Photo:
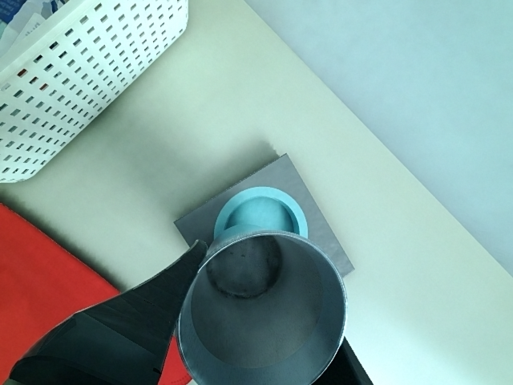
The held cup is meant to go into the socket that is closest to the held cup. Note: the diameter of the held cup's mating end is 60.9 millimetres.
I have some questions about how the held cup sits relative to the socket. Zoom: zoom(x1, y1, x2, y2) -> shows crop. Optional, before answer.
zoom(130, 135, 380, 385)
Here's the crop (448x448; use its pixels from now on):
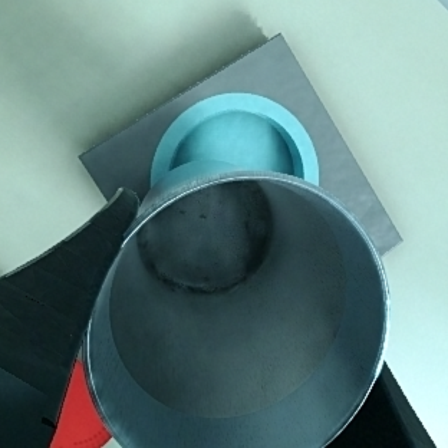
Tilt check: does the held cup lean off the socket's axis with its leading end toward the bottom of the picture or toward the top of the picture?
up
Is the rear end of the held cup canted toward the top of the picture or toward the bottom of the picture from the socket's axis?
down
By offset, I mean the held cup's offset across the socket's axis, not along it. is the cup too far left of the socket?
yes
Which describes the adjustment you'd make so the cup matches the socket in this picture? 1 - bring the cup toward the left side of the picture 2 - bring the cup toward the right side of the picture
2
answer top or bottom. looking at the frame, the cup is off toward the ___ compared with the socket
bottom
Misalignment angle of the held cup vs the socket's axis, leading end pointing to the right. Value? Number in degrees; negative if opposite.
1
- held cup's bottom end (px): (205,226)
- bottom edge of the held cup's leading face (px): (205,292)
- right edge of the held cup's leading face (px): (269,223)
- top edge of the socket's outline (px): (238,109)
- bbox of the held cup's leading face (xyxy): [138, 161, 268, 292]
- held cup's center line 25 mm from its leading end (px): (214,248)
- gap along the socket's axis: 10.3 mm
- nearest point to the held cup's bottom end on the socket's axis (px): (243,182)
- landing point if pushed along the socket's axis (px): (202,221)
